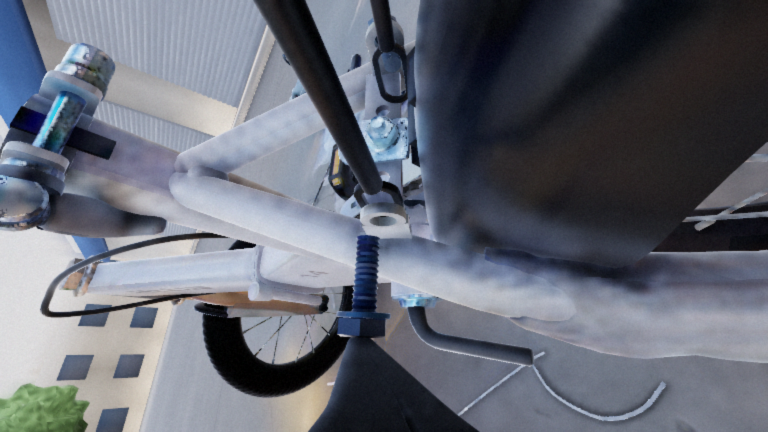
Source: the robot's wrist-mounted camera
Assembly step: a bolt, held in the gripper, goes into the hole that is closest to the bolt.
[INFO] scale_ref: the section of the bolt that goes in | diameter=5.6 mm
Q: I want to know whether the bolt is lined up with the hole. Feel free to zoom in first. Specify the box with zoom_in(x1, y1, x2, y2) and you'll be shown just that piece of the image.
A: zoom_in(230, 150, 460, 380)
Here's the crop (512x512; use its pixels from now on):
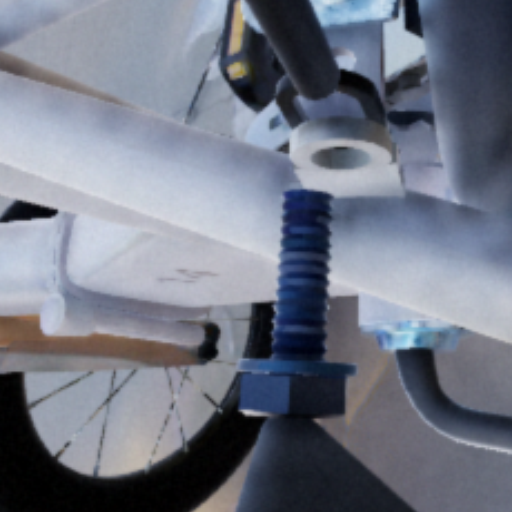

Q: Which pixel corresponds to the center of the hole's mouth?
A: [341, 158]

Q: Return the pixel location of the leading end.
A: [308, 196]

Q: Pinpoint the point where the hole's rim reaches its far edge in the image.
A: [340, 170]

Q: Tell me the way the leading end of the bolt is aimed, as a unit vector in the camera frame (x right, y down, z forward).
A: [0.04, -0.95, 0.32]

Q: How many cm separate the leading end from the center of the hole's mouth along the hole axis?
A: 0.63 cm

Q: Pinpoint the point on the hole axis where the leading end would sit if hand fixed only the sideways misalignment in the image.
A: [339, 210]

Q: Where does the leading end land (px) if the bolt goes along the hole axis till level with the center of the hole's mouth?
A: [310, 142]

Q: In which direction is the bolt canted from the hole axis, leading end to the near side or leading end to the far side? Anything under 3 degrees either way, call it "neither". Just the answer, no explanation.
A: near side

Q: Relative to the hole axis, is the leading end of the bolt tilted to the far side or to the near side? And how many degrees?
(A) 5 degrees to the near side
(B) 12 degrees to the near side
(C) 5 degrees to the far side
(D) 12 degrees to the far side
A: A

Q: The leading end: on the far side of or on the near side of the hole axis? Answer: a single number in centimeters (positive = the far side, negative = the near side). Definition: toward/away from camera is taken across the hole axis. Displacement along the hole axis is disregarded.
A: -0.44

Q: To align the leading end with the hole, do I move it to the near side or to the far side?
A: far side
